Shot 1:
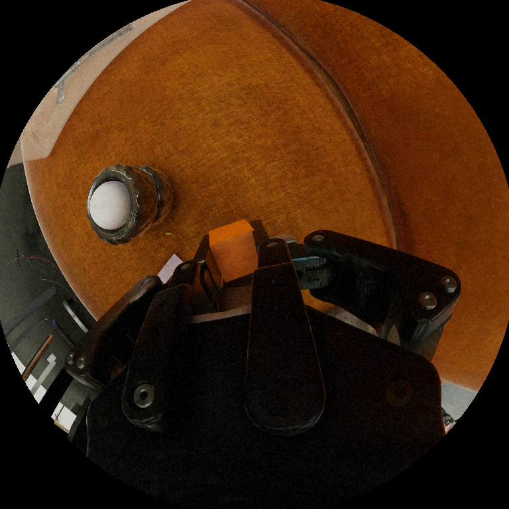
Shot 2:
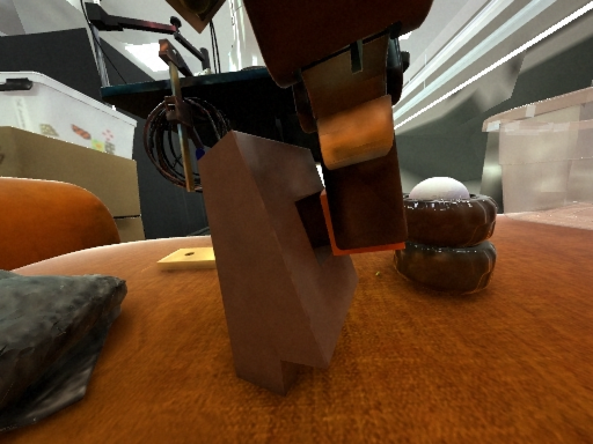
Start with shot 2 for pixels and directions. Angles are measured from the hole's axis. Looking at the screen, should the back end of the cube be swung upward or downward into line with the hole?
upward
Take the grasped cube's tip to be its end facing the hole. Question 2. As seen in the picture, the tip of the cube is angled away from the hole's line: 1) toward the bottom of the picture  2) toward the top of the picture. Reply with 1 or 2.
2
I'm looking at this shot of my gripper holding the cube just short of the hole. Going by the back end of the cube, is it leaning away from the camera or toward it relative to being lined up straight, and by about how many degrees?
Away from the camera, 13°
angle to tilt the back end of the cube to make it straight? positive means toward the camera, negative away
+13°
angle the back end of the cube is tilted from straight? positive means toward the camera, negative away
-13°
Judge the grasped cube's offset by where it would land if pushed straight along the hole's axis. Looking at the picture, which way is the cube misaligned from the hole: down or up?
Up
